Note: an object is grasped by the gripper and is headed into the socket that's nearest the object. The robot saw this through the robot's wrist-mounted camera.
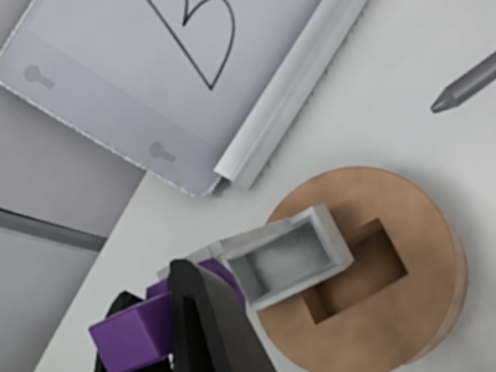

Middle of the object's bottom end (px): (293, 255)
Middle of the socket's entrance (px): (346, 271)
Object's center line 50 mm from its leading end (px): (239, 284)
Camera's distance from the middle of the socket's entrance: 19.7 cm
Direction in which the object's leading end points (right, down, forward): [0.39, 0.10, 0.92]
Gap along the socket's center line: 9.6 mm
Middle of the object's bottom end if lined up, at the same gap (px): (338, 269)
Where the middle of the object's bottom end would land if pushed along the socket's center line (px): (304, 258)
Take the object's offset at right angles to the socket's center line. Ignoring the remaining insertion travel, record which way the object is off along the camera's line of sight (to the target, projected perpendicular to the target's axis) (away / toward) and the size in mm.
Away, 17.8 mm
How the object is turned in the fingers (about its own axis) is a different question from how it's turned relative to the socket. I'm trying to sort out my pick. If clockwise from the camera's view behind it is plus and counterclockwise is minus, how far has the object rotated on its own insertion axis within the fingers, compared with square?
5°
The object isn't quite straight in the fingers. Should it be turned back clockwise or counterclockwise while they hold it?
It should be turned back counterclockwise, 5 degrees.
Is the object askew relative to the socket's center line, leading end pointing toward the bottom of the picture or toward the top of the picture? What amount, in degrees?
Up, 14°
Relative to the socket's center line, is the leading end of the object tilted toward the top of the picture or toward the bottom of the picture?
Up
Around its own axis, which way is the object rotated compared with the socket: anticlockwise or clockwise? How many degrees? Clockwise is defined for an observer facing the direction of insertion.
Clockwise, 3°
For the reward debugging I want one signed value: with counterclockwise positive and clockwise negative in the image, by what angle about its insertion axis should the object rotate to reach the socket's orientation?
3°
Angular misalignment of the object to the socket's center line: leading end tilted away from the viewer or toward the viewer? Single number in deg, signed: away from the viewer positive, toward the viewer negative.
11
